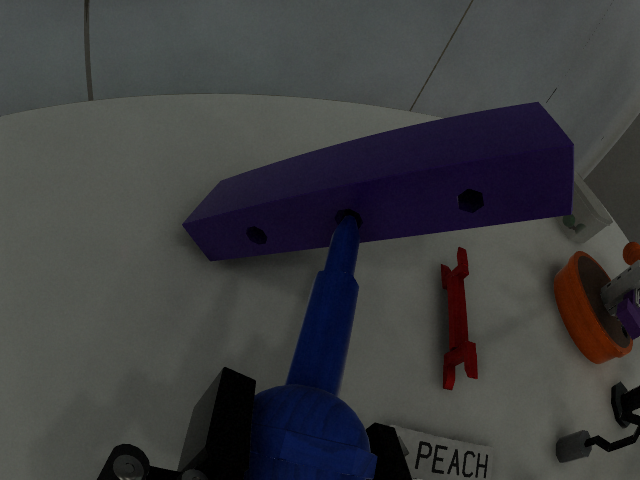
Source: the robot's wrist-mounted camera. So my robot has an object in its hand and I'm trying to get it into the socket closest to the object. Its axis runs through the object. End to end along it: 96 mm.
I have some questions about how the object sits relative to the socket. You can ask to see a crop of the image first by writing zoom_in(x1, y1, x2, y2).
zoom_in(270, 120, 410, 260)
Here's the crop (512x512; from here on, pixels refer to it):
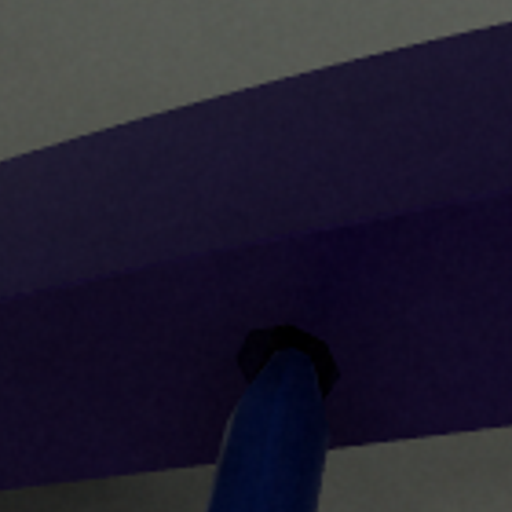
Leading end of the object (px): [292, 362]
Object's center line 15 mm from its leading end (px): [268, 474]
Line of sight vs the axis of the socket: 41°
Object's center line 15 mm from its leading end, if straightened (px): [254, 467]
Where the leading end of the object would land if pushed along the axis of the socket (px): [301, 335]
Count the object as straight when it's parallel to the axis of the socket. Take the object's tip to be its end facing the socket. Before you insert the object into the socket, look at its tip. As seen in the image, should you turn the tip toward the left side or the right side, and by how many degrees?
The right side, 5 degrees
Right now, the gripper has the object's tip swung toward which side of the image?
Left
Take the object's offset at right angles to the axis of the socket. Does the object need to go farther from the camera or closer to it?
Farther from the camera, by 4.6 mm.
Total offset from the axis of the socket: 4.6 mm
